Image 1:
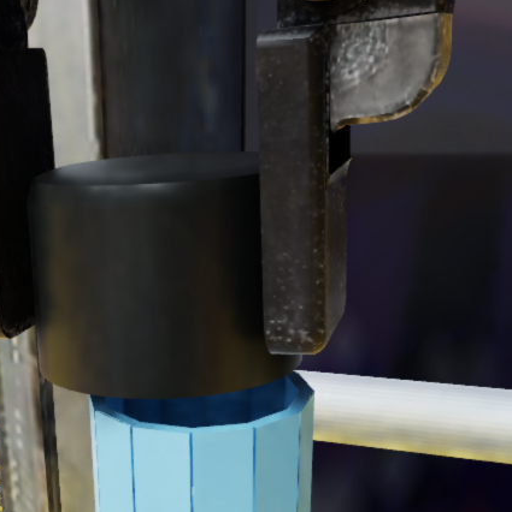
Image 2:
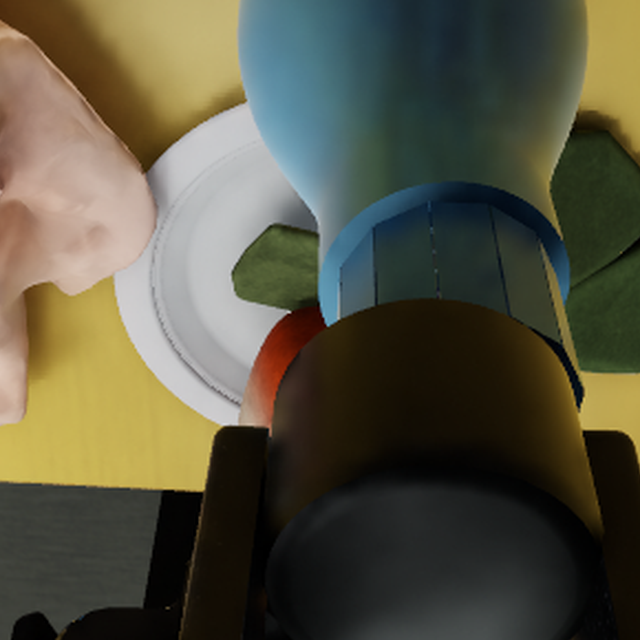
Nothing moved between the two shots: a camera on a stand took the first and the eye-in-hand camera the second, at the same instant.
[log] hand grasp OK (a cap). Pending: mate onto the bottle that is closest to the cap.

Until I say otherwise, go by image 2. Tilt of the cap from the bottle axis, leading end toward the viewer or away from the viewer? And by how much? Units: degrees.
Away, 3°
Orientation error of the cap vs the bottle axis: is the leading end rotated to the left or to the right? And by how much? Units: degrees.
Right, 1°
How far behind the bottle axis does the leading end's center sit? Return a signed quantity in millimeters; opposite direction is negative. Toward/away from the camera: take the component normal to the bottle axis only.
-2
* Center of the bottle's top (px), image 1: (199, 389)
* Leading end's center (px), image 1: (168, 360)
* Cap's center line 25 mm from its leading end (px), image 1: (162, 184)
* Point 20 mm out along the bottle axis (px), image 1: (197, 251)
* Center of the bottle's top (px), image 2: (458, 410)
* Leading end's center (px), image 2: (422, 421)
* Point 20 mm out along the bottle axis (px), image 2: (471, 527)
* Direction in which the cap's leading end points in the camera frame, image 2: [0.04, -0.63, 0.77]
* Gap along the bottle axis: 4 mm
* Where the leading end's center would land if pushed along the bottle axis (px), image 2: (421, 402)
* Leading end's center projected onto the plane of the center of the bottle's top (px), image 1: (169, 384)
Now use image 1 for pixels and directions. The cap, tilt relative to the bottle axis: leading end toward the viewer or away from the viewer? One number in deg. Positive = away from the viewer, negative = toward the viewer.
-3
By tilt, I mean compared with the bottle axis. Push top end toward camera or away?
toward
